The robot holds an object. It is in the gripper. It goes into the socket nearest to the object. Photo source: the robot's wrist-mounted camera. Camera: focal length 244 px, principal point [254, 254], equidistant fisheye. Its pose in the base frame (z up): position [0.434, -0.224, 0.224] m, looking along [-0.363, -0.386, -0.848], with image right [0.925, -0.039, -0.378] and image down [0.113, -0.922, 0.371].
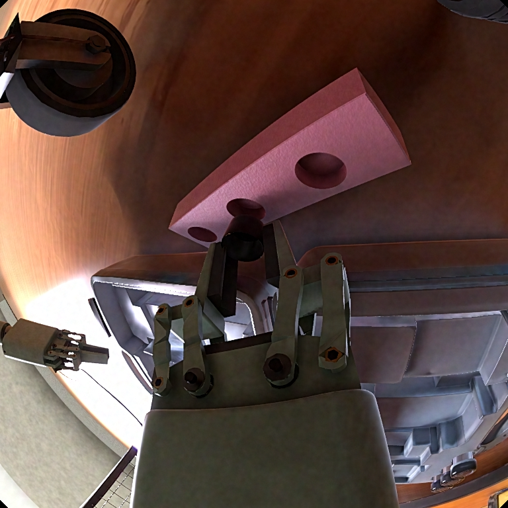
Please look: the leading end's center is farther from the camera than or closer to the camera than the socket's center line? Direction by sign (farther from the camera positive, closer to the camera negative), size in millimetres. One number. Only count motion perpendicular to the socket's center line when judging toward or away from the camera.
3.7
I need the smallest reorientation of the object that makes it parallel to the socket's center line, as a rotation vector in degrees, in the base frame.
[16, -3, -4]
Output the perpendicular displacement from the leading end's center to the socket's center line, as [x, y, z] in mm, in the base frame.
[-1.9, 3.5, 3.4]
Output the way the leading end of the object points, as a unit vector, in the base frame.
[-0.17, 0.44, -0.88]
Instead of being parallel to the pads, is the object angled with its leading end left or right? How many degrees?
Right, 13°
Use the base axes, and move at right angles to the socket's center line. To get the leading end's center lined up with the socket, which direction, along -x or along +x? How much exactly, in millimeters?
-x, 1.9 mm
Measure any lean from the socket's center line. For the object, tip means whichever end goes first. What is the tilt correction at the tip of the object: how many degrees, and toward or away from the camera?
16° toward the camera
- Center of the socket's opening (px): [245, 210]
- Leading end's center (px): [247, 227]
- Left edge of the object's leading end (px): [230, 222]
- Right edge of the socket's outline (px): [265, 215]
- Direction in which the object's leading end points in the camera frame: [0.16, -0.75, 0.64]
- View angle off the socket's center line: 57°
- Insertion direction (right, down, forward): [0.18, -0.90, 0.40]
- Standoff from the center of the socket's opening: 10.8 mm
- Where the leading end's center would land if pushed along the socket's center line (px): [250, 214]
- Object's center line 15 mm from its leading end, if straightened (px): [243, 246]
